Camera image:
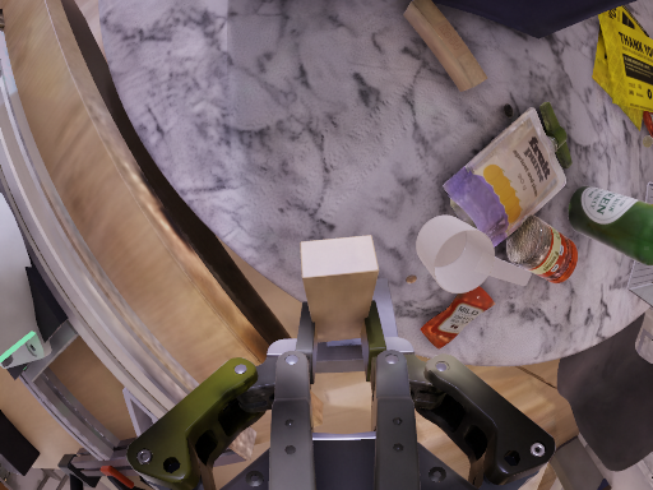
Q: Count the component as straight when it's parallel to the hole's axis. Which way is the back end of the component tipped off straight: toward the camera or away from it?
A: The back end is tipped toward the camera.
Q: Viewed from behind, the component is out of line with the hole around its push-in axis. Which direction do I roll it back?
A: Clockwise
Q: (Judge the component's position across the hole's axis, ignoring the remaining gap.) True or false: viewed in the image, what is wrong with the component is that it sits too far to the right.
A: False
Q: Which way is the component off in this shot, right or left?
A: It's off to the left.
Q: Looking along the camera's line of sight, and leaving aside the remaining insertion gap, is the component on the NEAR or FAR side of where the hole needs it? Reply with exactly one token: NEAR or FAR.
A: NEAR
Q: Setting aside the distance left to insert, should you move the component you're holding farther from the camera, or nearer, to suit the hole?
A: Farther
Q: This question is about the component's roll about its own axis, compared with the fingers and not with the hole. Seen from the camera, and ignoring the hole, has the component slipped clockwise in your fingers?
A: No
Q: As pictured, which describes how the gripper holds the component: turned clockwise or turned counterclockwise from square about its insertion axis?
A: It's held turned counterclockwise from square.
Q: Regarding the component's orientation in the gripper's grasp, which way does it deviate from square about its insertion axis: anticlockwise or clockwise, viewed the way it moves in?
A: Anticlockwise
